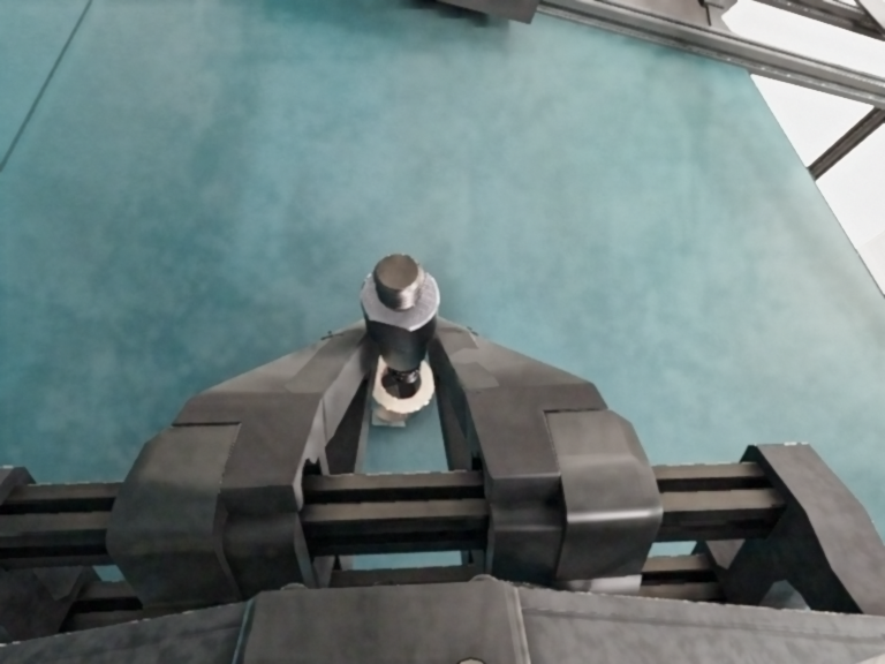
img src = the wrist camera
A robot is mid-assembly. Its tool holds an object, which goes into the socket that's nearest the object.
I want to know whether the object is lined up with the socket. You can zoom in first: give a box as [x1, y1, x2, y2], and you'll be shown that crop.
[340, 300, 460, 420]
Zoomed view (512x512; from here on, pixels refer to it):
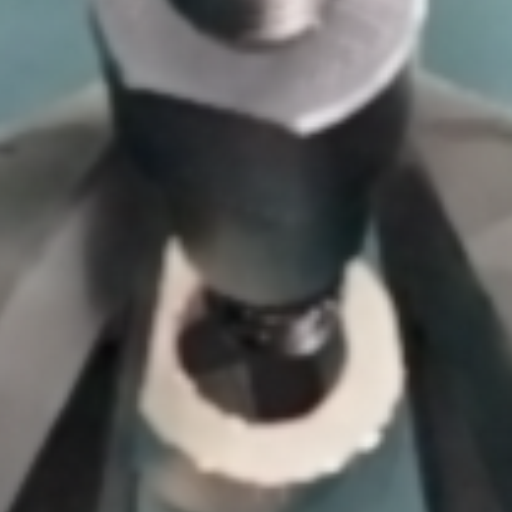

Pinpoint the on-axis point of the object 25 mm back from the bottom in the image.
(270, 181)

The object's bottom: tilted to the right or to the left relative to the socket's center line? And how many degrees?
9.3° right

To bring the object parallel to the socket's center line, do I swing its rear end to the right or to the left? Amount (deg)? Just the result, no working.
9.3° right

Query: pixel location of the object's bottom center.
(277, 298)

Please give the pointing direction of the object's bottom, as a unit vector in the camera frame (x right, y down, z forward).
[-0.05, 0.41, 0.91]

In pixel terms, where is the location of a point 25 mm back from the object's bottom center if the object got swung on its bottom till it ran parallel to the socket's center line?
(346, 148)

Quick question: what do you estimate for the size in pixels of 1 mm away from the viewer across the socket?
10.4

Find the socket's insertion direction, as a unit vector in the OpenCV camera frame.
[-0.26, 0.50, 0.83]

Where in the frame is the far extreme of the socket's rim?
(294, 272)

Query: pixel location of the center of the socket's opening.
(262, 343)

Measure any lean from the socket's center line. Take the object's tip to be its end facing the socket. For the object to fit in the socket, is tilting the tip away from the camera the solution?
No

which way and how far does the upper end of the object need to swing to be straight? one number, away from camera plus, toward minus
+11.1°

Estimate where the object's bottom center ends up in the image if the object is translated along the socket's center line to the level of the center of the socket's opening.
(258, 341)
